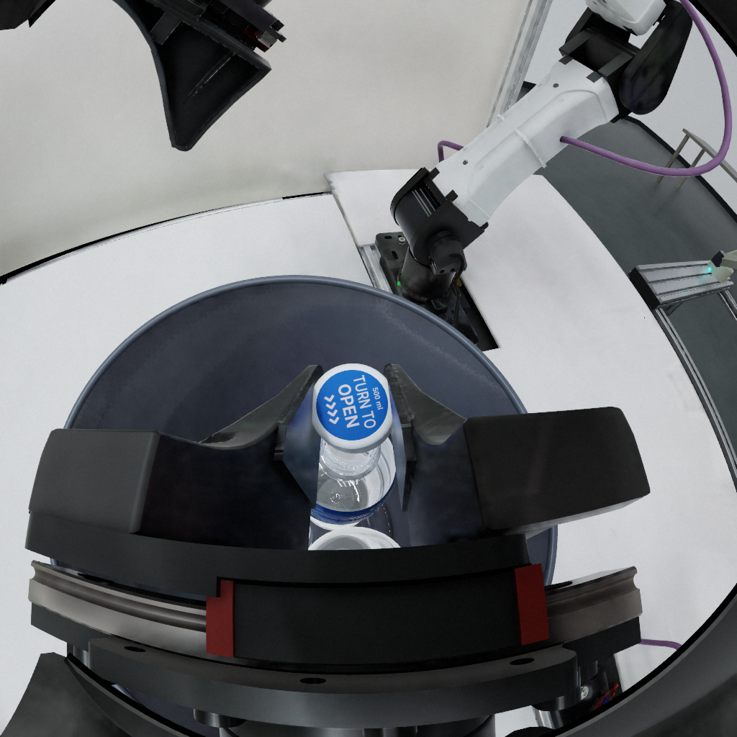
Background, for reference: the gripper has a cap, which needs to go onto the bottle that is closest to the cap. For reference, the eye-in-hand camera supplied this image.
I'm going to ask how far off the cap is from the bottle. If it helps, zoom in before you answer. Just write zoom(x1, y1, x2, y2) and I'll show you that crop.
zoom(240, 340, 400, 500)
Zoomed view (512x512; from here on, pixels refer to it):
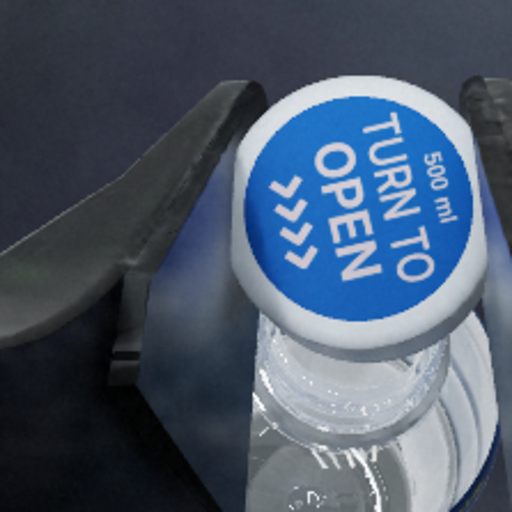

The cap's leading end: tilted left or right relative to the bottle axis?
Right

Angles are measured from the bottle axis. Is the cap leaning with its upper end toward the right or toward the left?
Its upper end is leaning toward the left.

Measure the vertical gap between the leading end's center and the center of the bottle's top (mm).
24.3

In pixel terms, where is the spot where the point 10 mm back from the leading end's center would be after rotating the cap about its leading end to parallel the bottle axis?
(375, 201)

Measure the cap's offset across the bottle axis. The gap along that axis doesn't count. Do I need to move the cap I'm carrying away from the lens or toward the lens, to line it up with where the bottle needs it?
I need to move it toward the lens.

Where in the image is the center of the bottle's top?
(355, 311)

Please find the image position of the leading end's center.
(367, 233)

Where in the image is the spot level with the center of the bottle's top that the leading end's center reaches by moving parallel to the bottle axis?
(353, 295)

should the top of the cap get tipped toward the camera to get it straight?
no

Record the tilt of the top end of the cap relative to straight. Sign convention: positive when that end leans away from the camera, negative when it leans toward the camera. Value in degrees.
-13°

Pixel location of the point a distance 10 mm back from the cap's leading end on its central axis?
(362, 218)

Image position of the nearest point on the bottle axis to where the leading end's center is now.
(370, 252)

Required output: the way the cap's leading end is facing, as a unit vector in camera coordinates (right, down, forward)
[0.03, 0.29, 0.96]

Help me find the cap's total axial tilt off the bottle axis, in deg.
14
